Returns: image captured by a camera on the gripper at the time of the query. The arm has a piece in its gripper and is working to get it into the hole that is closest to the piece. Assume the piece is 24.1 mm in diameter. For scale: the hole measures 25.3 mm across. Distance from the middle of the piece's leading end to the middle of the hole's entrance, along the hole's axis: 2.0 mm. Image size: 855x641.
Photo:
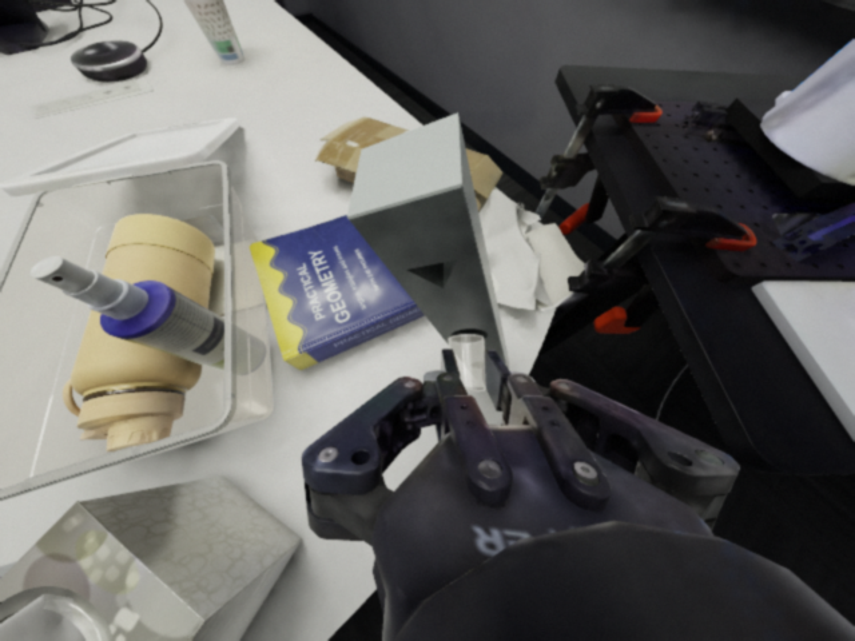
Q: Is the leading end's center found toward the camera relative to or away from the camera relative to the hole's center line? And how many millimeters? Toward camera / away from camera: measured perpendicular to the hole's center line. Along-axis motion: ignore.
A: Hard to tell from this view: probably between 5 mm toward and 6 mm away. I'd look again from closer, or from another side.
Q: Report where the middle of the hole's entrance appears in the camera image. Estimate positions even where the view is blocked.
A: (468, 336)
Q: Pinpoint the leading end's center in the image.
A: (465, 338)
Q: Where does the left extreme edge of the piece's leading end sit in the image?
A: (448, 339)
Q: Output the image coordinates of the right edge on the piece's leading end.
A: (483, 338)
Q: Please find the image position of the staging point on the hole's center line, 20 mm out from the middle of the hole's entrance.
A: (470, 364)
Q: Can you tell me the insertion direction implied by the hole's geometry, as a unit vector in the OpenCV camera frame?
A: [0.02, -0.90, 0.43]
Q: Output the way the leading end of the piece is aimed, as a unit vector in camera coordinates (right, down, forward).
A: [0.01, -0.94, 0.33]
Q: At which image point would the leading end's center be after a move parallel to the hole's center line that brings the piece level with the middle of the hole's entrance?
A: (465, 336)
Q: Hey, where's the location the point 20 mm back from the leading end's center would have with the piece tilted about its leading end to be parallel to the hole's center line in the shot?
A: (467, 367)
